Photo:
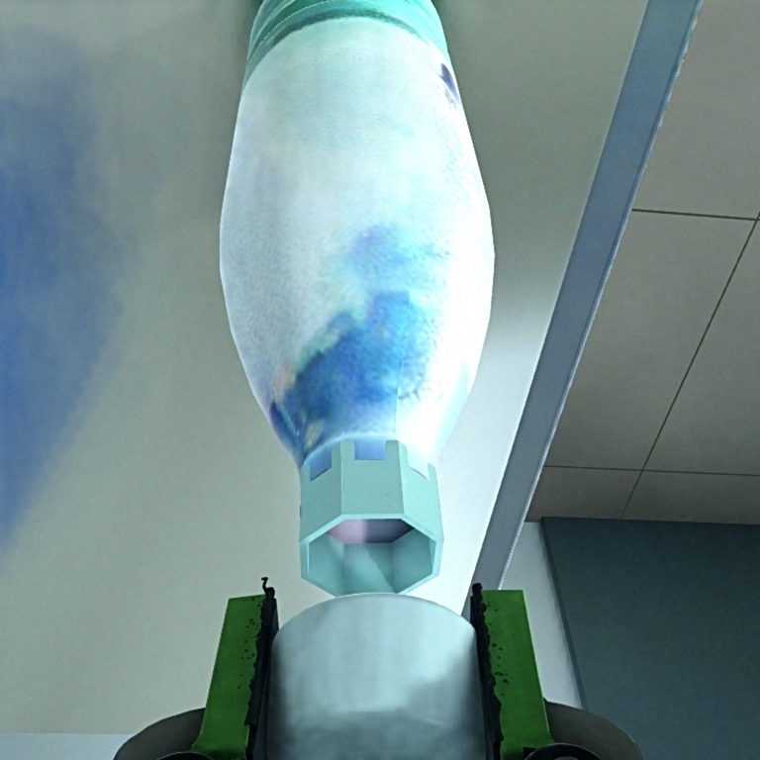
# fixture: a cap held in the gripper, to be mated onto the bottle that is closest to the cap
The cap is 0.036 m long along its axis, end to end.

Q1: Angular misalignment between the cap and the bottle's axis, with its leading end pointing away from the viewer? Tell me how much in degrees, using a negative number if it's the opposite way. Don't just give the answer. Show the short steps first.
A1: Leading end at x=376, y=648
10 mm back along its center line: x=377, y=705
If it were straight, that would be at x=379, y=705
The difference has a component of 0.3 px away from the viewer
At about 3.18 px/mm, that's 0.3 / 3.18 = 0.1 mm
Its back end leans asin(0.1 / 10) = 1° that way, so its leading end points toward the viewer
Answer: -1
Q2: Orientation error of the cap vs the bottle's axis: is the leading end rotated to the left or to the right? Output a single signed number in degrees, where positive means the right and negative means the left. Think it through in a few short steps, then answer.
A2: Leading end at x=376, y=648
10 mm back along its center line: x=377, y=705
If it were straight, that would be at x=379, y=705
The difference has a component of 2.4 px to the left
At about 6.38 px/mm, that's 2.4 / 6.38 = 0.4 mm
Its back end leans asin(0.4 / 10) = 2° that way, so its leading end points to the right
Answer: 2
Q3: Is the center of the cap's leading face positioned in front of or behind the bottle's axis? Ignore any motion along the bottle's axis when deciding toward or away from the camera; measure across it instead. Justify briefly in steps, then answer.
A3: Leading end at x=376, y=648, bottle at x=371, y=559
Gap along the axis ≈ 24.5 mm
Pushed straight on, it lands at x=371, y=530
Its miss has a component of 28.7 px toward the viewer
Scale that way ≈ 3.28 px/mm
Offset = 28.7 / 3.28 = 8.8 mm
Answer: In front
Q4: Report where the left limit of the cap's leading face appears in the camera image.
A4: x=272, y=650
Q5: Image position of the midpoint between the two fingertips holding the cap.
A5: x=377, y=635
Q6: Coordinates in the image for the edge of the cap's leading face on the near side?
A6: x=373, y=587
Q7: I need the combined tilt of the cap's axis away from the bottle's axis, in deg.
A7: 2°
